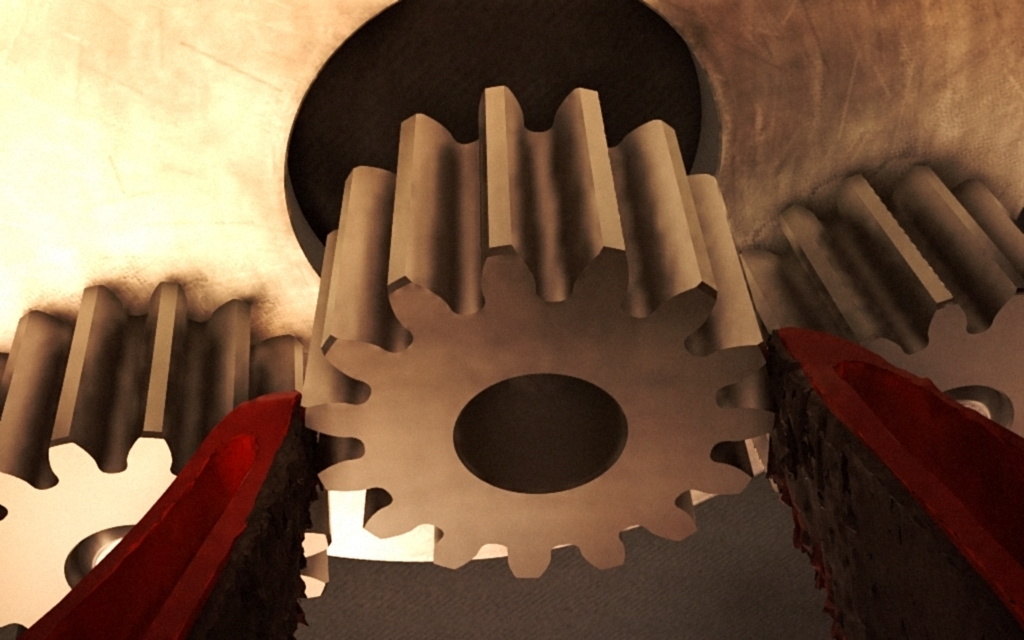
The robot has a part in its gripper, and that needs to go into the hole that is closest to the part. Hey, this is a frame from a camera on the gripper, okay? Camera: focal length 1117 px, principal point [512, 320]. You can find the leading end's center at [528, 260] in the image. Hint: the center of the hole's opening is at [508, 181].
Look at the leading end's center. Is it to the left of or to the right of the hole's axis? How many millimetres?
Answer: 0.3 mm left
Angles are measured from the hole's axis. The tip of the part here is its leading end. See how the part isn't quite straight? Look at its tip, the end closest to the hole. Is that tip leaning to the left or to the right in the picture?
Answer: Right
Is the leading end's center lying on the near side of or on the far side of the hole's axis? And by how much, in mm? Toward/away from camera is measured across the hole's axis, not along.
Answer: 0.5 mm to the far side
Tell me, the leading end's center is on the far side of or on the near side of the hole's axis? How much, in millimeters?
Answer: 0.5 mm to the far side
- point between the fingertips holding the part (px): [537, 359]
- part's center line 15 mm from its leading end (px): [535, 355]
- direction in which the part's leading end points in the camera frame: [-0.03, -0.65, 0.76]
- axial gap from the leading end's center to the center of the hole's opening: 14.7 mm
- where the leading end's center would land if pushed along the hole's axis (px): [507, 185]
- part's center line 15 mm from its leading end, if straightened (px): [555, 352]
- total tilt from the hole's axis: 8°
